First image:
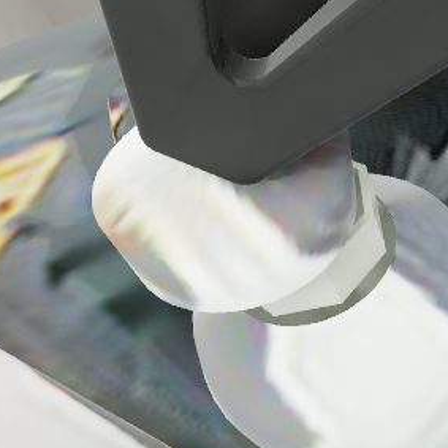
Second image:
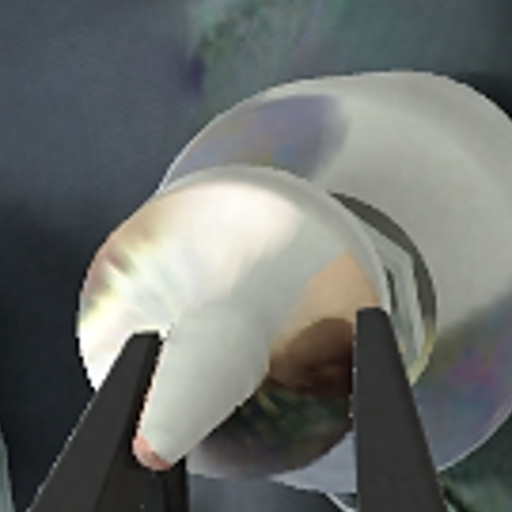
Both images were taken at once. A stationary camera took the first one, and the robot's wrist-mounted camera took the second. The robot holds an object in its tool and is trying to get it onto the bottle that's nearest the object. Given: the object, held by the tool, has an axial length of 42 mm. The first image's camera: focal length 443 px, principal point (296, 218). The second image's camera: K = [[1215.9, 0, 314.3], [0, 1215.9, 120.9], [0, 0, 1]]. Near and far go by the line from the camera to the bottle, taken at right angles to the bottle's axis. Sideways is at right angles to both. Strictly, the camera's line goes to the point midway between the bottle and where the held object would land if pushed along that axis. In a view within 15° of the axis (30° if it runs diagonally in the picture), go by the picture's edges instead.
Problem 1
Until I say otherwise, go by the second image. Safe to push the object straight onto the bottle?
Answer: Not yet. Swing the object's tail end 9° toward the top of the picture, pivoting on its leading end. Shift the object 6.0 mm to the right and 4.6 mm toward the bottom of the picture. Then slide it straight on.
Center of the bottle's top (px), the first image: (287, 208)
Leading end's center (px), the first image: (242, 214)
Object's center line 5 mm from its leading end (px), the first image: (234, 192)
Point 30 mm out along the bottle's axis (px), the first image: (209, 54)
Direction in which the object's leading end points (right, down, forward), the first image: [0.18, 0.66, 0.73]
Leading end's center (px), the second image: (249, 301)
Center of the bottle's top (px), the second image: (302, 327)
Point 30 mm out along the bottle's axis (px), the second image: (253, 388)
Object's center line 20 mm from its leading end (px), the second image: (210, 362)
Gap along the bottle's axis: 5.8 mm
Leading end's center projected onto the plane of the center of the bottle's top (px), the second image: (259, 292)
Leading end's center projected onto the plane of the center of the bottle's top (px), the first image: (256, 236)
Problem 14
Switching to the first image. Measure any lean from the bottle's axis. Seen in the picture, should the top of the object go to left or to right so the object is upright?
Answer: left
